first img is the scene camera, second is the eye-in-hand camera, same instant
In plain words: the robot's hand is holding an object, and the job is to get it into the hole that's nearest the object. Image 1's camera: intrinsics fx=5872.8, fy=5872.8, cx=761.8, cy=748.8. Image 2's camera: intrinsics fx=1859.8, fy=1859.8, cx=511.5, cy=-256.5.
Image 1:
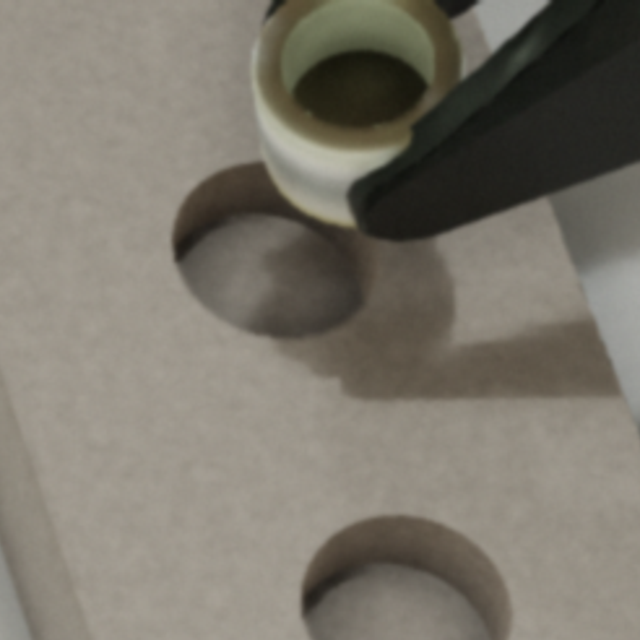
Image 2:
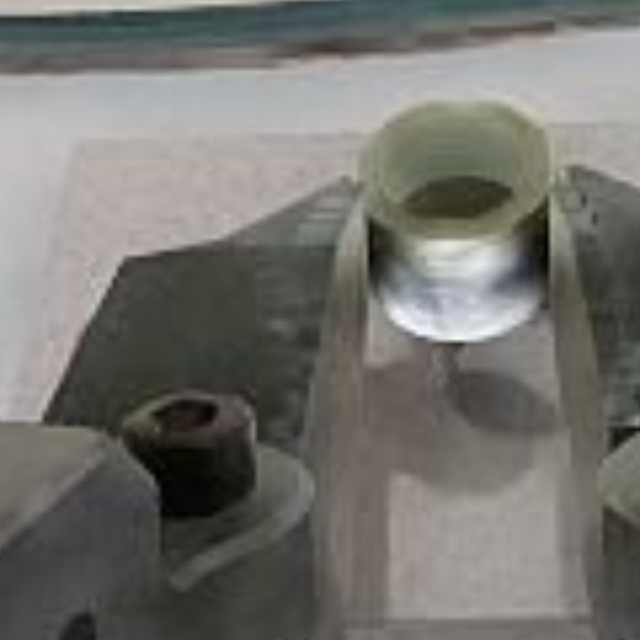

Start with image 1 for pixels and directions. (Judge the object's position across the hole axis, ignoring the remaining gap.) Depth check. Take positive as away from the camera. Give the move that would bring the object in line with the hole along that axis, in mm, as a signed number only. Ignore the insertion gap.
+1.0

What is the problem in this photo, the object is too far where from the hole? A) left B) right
B

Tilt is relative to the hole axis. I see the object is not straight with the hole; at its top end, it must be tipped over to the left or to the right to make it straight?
It must be tipped to the right.

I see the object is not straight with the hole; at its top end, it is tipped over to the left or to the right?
It is tipped to the left.

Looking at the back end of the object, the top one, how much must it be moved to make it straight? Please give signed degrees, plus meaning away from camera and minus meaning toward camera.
+4.4°

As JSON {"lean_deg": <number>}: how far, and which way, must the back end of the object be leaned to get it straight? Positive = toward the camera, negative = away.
{"lean_deg": -4.4}
